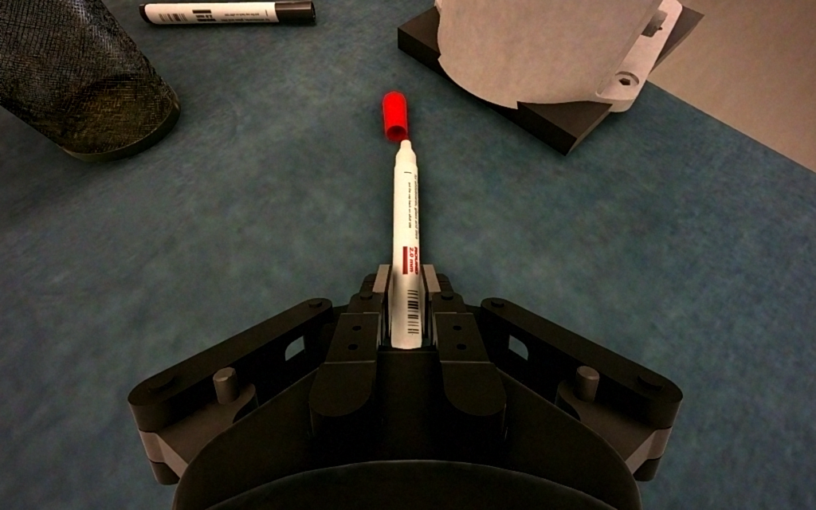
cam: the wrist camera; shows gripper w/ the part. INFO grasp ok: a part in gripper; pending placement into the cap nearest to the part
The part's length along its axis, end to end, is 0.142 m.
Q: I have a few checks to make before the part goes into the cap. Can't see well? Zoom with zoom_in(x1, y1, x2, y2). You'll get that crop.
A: zoom_in(360, 80, 460, 180)
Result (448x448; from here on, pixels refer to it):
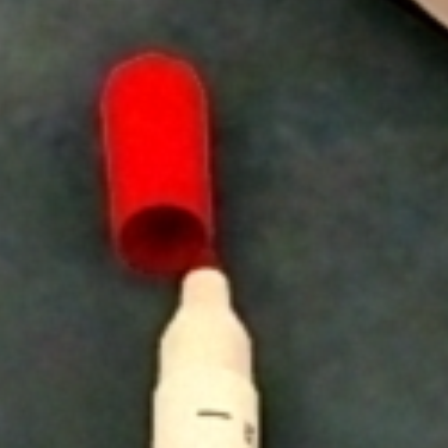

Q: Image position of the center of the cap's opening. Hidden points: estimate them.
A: [163, 240]

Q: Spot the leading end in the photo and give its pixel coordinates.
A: [205, 252]

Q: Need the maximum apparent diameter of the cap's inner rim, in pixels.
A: 85 px

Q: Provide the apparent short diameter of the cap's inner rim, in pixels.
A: 66 px

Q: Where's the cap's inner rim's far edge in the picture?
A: [166, 272]

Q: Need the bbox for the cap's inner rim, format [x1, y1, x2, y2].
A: [120, 206, 205, 272]

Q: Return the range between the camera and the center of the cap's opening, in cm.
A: 22.5 cm

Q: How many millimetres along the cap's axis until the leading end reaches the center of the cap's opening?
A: 11 mm

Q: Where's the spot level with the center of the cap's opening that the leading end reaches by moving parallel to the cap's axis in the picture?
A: [200, 198]

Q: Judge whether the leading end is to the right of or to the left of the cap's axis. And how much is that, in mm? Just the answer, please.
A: Right, 6 mm

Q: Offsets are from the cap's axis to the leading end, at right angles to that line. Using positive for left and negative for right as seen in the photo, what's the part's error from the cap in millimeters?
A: -6 mm

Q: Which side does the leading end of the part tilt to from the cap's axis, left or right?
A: Right

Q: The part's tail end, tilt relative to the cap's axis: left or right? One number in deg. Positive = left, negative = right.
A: 4

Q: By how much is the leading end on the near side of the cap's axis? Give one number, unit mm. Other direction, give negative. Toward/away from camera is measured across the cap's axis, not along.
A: 8
